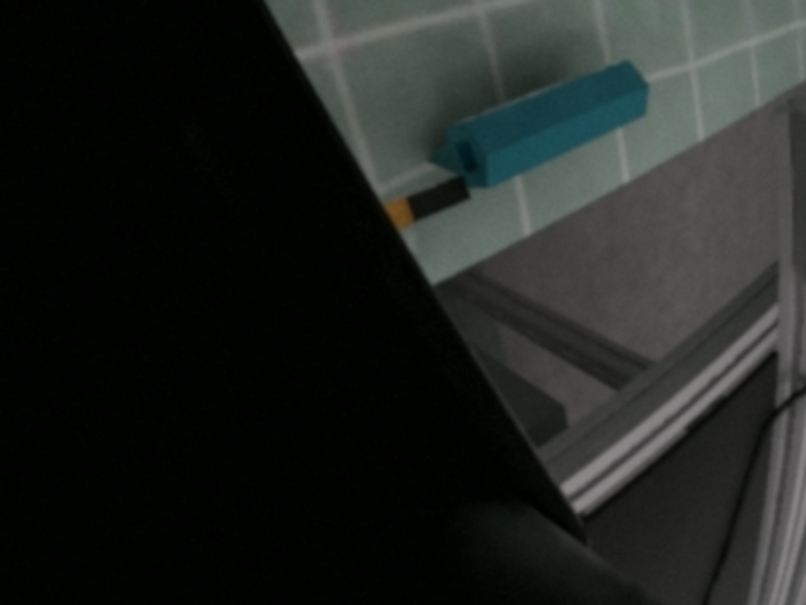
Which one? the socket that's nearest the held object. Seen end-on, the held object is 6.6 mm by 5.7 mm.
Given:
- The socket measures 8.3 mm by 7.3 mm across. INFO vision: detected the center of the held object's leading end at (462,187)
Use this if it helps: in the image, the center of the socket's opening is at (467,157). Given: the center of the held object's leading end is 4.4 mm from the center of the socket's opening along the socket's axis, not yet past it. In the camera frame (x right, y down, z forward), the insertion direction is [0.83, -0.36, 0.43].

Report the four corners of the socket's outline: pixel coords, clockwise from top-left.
(454,142), (468,140), (479,172), (465,173)
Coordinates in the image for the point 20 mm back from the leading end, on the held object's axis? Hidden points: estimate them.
(396,214)
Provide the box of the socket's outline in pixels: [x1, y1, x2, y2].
[454, 140, 479, 173]
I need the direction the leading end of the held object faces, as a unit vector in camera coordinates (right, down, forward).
[0.76, -0.28, 0.59]
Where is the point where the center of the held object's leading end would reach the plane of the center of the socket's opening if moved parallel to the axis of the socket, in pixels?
(477,181)
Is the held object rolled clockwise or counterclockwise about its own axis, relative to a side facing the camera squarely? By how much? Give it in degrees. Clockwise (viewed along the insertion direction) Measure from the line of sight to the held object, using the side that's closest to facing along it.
Hard to tell from this view: somewhere between 30° clockwise and 5° counterclockwise. I'd look again from closer, or from another side.
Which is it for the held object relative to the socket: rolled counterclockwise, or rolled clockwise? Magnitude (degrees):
Hard to tell from this view: somewhere between 14° clockwise and 21° counterclockwise. A closer look or another angle would help.
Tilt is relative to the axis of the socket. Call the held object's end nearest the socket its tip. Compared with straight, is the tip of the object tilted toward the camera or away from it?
The tip is tilted 11° away from the camera.
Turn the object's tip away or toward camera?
toward
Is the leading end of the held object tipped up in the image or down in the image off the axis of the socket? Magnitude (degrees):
down, 2°
